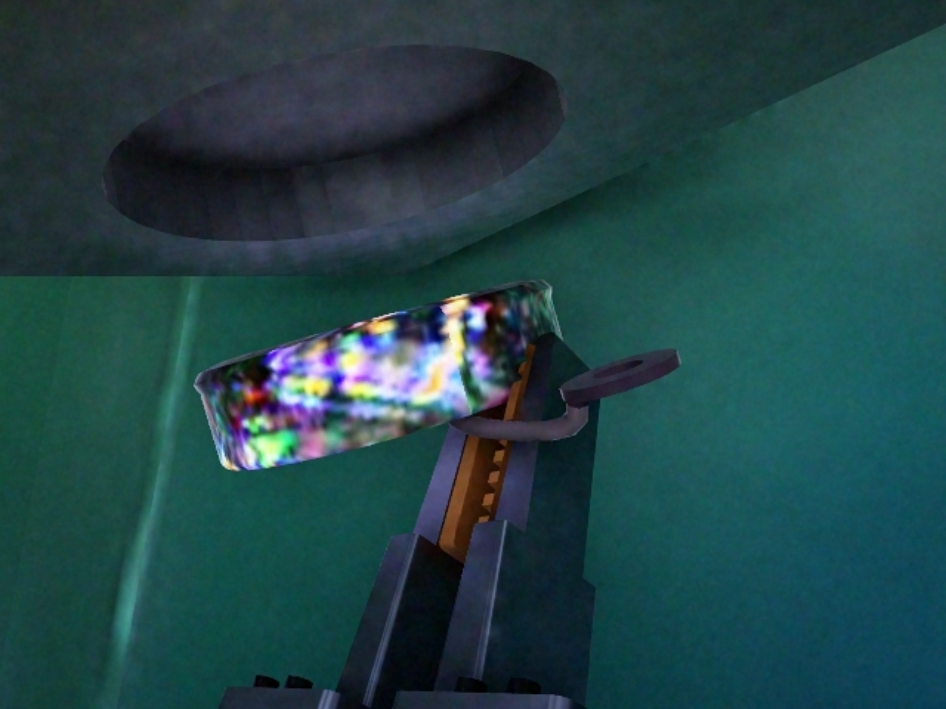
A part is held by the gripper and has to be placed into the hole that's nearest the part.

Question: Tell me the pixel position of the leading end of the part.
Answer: [373, 321]
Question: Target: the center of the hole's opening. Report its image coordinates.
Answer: [346, 165]
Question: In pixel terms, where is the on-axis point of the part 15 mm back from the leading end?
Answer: [392, 390]
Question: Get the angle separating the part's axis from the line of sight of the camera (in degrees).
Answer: 89.1
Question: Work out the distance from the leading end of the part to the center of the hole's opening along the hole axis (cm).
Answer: 2.12
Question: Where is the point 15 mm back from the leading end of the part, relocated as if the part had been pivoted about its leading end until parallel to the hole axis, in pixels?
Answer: [389, 391]
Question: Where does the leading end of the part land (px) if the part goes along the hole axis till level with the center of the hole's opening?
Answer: [351, 224]
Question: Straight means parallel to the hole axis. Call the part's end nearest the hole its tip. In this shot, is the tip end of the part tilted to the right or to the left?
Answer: It's tilted to the left.
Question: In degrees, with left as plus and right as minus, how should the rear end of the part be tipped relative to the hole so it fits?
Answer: +3.0°
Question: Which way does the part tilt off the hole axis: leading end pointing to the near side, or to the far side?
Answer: near side
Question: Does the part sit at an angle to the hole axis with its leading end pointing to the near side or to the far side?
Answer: near side
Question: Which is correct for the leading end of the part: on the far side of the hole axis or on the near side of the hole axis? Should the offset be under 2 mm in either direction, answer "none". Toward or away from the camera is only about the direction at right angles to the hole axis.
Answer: far side
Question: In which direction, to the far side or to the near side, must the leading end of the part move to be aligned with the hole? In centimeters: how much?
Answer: 3.35 cm to the near side
